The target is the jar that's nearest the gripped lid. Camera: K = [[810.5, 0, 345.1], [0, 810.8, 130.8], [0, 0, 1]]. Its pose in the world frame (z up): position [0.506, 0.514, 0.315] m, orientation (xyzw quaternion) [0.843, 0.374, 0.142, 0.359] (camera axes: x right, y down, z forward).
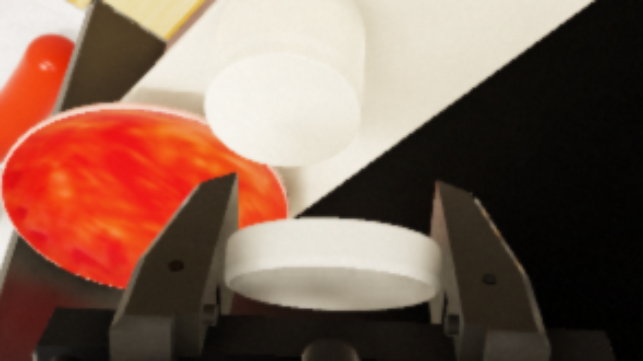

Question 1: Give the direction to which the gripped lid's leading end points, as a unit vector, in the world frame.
[-0.26, 0.26, -0.93]
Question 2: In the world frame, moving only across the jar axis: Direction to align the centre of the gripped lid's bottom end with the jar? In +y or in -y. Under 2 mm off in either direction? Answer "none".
-y
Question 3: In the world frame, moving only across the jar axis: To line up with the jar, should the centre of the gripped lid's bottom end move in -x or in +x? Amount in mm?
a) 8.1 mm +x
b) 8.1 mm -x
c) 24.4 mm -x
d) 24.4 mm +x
b
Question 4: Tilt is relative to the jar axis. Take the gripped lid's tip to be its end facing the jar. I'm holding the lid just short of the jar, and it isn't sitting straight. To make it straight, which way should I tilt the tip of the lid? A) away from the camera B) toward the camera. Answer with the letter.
A
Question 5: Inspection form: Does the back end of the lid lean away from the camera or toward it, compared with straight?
The back end leans 22° away from the camera.
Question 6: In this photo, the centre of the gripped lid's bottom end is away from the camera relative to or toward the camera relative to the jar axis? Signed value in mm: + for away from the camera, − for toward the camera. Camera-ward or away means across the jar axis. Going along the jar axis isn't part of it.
-3.6
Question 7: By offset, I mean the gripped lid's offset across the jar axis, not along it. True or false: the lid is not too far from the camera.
True
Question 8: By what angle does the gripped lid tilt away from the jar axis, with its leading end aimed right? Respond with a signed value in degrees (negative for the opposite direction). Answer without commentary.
-1
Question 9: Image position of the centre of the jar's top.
(283, 115)
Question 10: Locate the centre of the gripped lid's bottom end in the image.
(334, 249)
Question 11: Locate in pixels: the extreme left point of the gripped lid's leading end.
(226, 243)
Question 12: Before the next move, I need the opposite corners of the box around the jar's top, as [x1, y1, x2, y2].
[205, 55, 360, 167]
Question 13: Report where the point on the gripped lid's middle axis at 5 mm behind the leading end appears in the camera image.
(333, 272)
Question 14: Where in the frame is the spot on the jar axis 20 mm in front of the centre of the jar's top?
(275, 175)
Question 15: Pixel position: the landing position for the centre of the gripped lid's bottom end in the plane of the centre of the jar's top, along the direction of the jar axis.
(340, 109)
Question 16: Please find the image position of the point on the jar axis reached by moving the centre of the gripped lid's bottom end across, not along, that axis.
(266, 253)
